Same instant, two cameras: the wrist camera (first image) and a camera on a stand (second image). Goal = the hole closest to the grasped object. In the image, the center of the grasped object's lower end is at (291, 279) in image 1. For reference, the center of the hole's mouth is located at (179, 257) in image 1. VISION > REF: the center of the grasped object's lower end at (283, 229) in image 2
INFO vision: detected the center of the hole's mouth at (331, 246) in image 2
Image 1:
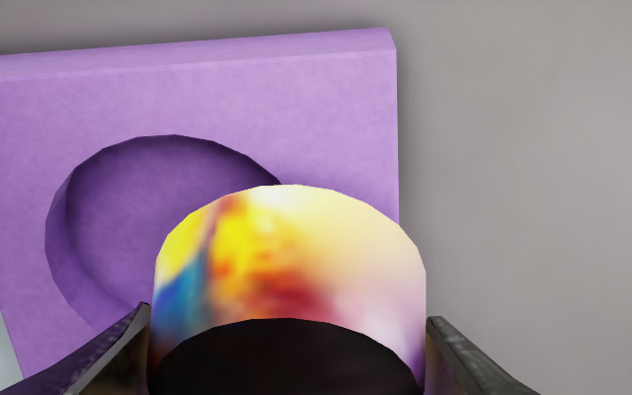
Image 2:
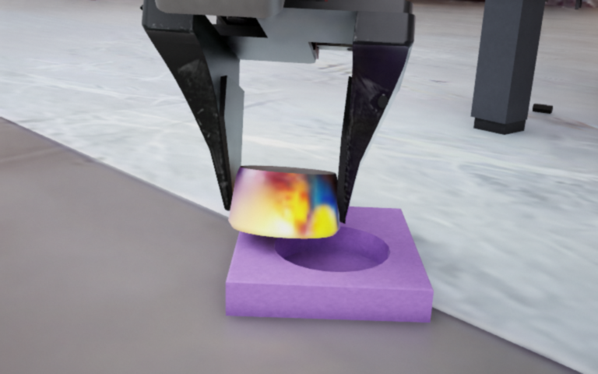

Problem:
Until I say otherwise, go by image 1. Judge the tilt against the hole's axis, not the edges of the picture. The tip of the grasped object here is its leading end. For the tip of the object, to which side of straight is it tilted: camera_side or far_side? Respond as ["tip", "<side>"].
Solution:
["tip", "camera_side"]
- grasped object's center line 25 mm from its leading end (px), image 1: (286, 380)
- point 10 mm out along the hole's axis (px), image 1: (171, 283)
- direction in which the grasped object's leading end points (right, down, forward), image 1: [0.01, -0.66, 0.75]
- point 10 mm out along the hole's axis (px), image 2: (333, 228)
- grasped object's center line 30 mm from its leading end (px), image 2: (288, 169)
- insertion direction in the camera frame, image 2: [-0.04, 0.95, 0.31]
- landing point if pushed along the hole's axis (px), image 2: (283, 242)
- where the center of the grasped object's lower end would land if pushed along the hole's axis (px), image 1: (291, 259)
